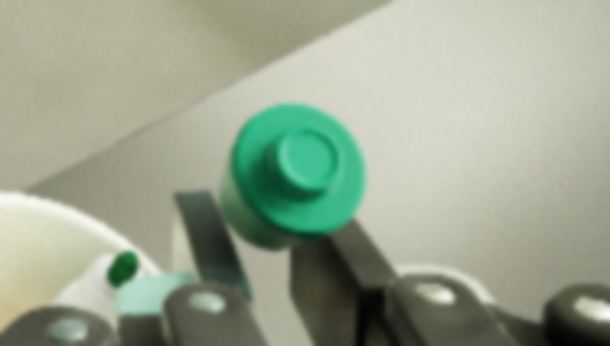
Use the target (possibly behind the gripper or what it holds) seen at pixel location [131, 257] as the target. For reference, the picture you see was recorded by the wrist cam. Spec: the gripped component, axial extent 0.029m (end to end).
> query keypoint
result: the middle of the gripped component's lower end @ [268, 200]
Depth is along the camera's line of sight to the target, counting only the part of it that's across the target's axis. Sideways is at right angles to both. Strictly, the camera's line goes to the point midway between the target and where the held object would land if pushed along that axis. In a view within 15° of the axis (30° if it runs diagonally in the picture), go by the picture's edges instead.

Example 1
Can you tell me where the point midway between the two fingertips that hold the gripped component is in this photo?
[251, 242]

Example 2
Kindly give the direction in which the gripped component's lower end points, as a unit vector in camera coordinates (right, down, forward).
[0.00, 0.32, 0.95]

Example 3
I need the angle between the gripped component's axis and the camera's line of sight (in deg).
17°

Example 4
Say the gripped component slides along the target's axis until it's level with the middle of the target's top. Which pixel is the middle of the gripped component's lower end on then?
[202, 276]

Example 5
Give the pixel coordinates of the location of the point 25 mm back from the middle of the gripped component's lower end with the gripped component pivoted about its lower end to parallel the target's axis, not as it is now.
[342, 113]

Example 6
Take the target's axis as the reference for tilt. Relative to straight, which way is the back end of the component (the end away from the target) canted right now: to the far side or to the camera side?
Camera side
